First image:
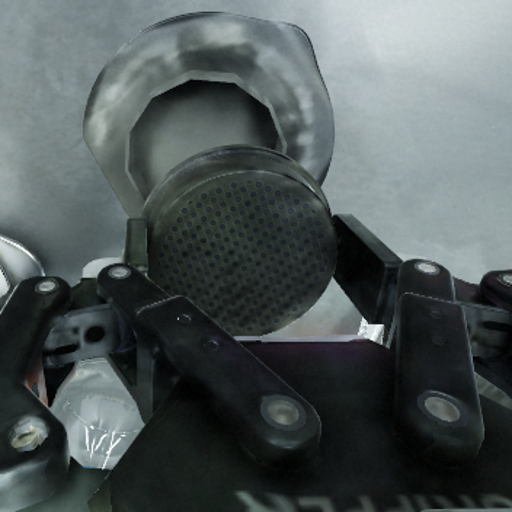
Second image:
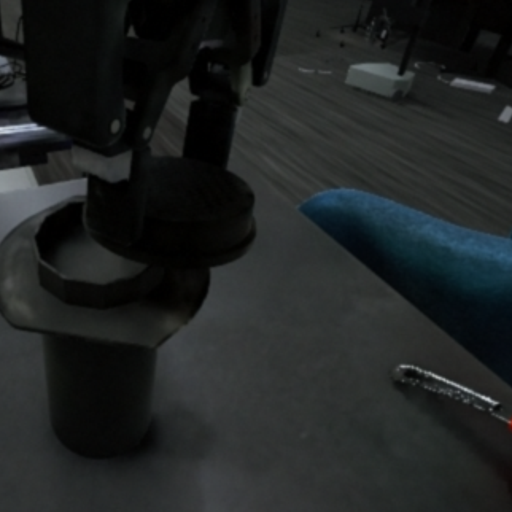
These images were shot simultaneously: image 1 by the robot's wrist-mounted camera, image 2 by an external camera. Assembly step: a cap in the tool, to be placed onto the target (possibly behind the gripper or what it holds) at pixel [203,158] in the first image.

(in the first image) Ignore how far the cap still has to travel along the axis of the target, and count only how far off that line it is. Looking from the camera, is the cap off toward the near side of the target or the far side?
Far side
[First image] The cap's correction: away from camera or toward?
Toward the camera.
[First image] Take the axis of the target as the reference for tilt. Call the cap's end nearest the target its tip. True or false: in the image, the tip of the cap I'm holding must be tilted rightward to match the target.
True
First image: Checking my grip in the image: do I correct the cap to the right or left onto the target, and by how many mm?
Left, 10.2 mm
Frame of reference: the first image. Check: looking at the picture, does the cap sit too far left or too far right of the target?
Too far right
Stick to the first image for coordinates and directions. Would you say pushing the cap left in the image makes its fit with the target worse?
No
